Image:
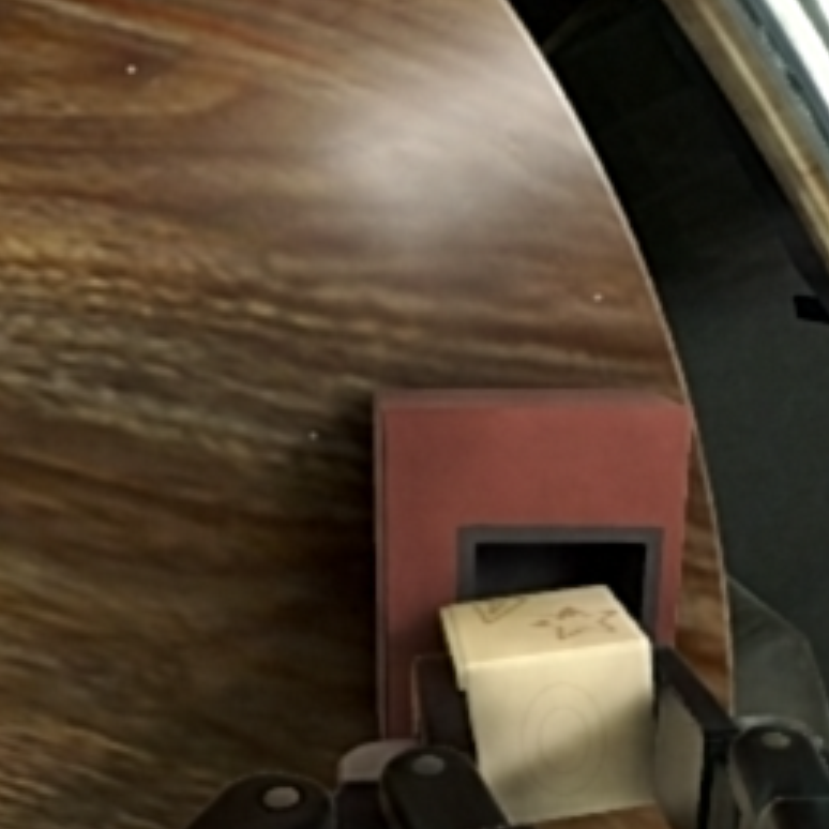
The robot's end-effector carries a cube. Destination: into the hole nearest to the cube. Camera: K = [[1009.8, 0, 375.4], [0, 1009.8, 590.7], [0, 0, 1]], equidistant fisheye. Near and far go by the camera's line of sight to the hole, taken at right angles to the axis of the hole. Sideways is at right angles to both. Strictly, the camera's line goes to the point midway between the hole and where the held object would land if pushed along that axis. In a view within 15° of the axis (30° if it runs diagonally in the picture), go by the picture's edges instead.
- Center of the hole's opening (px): (558, 624)
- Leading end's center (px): (532, 668)
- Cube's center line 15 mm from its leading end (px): (547, 703)
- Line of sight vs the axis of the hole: 24.8°
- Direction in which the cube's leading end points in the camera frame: [-0.03, -0.33, 0.94]
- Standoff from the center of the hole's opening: 1.9 mm
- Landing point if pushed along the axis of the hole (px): (530, 664)
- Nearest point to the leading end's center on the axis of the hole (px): (561, 628)
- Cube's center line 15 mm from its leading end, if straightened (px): (549, 703)
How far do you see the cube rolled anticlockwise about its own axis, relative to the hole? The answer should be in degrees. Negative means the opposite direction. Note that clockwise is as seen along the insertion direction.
8.3
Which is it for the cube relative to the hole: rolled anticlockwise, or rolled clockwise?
Anticlockwise
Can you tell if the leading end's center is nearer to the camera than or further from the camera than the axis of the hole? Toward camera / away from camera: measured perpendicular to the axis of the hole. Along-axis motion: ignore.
Further
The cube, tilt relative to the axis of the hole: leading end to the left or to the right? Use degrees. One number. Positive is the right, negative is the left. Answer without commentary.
1.8
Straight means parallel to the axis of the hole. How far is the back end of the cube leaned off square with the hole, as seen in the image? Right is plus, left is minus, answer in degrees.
-1.8°
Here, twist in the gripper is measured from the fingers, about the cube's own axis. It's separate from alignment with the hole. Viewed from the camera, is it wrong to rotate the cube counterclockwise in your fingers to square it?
Yes
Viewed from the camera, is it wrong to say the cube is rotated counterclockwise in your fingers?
No
